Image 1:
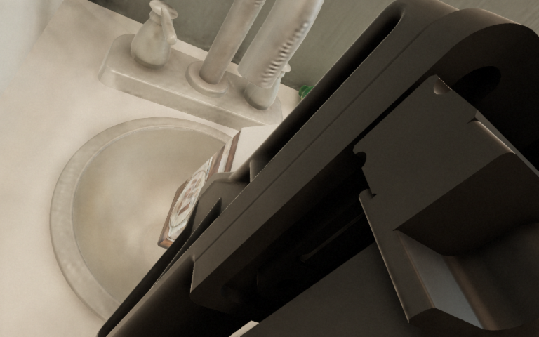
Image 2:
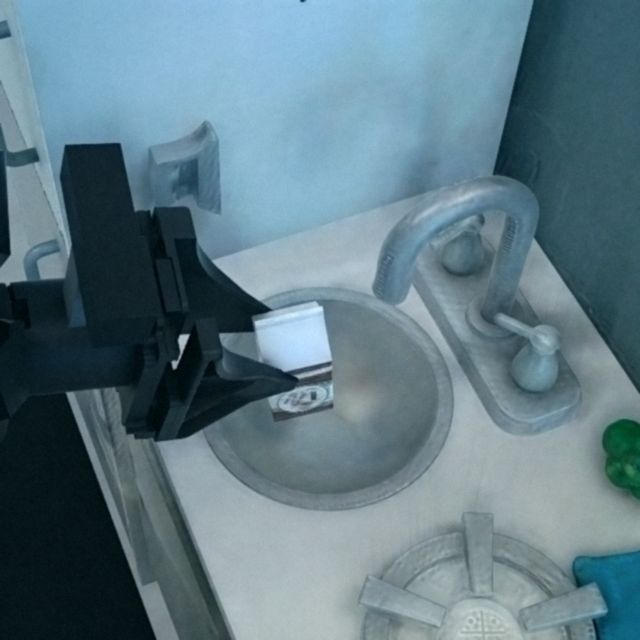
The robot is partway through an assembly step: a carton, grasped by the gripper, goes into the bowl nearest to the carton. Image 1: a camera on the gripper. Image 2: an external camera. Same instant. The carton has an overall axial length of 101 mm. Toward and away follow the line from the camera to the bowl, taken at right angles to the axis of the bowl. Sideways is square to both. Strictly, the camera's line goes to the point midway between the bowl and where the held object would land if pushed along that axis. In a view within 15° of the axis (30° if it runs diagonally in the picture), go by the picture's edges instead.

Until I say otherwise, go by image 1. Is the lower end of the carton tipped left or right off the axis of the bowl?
Left
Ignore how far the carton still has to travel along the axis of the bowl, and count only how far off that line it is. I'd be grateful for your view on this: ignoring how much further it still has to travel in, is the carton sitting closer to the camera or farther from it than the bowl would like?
closer
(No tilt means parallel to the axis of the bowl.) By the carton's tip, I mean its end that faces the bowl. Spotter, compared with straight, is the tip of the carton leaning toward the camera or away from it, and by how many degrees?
Away from the camera, 3°
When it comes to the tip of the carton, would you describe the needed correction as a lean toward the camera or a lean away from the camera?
Toward
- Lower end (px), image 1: (197, 226)
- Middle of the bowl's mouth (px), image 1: (197, 209)
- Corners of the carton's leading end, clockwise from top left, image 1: (177, 187), (230, 211), (217, 268), (156, 245)
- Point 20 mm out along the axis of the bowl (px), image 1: (208, 194)
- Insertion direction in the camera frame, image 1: [-0.50, 0.55, 0.67]
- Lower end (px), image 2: (296, 387)
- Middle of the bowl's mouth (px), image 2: (325, 390)
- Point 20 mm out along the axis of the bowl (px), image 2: (327, 373)
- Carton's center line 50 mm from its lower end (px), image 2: (293, 353)
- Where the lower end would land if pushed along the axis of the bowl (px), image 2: (296, 396)
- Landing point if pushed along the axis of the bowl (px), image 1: (190, 234)
